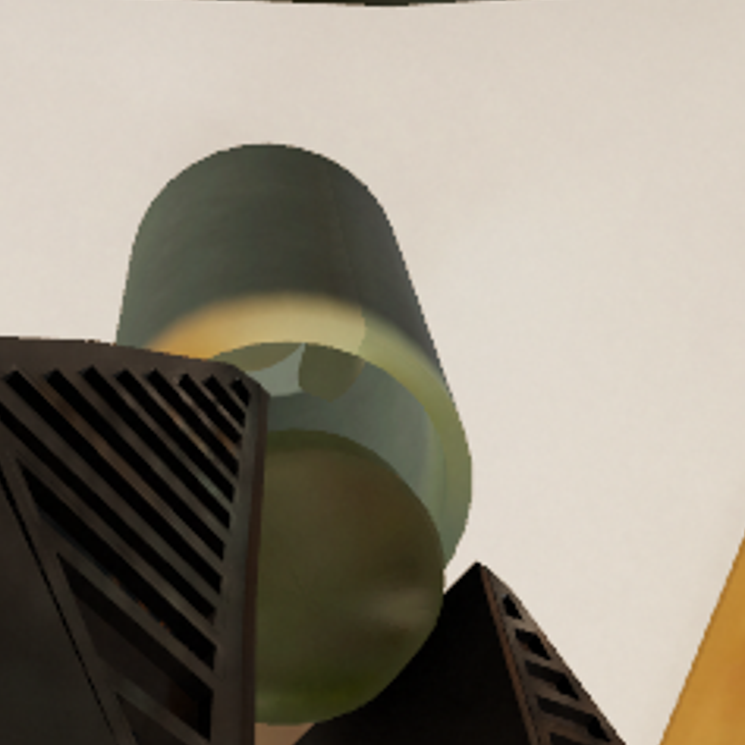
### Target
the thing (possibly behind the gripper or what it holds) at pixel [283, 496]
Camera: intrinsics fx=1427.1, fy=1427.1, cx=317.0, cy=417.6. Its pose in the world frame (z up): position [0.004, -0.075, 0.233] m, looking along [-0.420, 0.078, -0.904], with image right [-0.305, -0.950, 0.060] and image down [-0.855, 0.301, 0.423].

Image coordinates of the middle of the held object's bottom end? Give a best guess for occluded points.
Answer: [287, 563]
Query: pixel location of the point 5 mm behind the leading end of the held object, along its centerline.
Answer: [299, 585]
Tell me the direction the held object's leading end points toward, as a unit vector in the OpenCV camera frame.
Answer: [-0.23, -0.30, 0.93]
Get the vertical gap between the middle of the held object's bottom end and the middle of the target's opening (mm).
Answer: 12.8 mm
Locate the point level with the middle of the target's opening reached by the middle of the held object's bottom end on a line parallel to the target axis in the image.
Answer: [282, 497]
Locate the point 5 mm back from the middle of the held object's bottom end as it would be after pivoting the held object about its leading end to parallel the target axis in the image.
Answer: [290, 592]
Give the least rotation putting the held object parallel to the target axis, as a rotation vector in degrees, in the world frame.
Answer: [-12, -4, 0]
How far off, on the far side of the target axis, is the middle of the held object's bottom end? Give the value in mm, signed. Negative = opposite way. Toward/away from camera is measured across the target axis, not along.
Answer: 0.1
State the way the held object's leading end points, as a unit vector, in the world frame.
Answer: [-0.07, 0.20, -0.98]
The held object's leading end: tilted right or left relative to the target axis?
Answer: Left
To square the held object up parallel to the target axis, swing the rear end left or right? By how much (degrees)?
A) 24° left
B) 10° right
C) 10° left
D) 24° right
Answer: C
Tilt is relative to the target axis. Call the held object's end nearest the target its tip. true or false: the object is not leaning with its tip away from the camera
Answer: false
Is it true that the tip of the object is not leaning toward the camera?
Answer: Yes
